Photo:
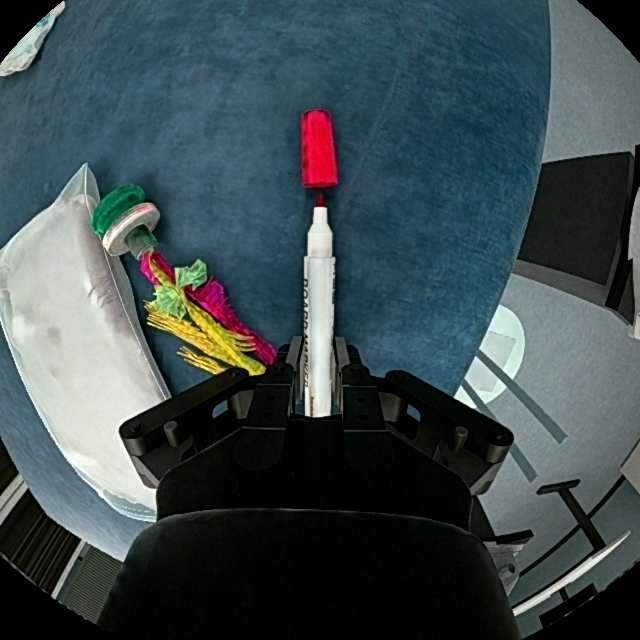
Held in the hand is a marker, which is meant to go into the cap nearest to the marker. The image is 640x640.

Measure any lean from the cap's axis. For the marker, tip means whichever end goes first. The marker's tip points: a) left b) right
b

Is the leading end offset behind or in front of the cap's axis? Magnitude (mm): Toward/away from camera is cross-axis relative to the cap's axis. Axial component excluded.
Hard to tell from this view: somewhere between 10.0 mm in front and 5.0 mm behind. A closer look or another angle would help.

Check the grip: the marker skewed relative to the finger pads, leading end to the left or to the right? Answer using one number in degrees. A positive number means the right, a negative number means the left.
0

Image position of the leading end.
[320, 194]

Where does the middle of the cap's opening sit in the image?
[320, 184]

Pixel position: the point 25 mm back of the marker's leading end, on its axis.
[319, 243]

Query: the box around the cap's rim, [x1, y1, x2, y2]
[307, 182, 333, 186]

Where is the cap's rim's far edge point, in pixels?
[320, 186]

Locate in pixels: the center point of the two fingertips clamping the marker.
[318, 357]

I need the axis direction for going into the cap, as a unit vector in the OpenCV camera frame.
[-0.06, -0.94, -0.32]

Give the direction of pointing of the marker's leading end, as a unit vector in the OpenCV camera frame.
[0.01, -0.95, -0.30]

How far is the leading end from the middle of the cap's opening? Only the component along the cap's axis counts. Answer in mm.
5.0 mm

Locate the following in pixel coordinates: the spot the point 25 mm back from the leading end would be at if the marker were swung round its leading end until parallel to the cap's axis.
[323, 243]

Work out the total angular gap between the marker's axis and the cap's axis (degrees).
4
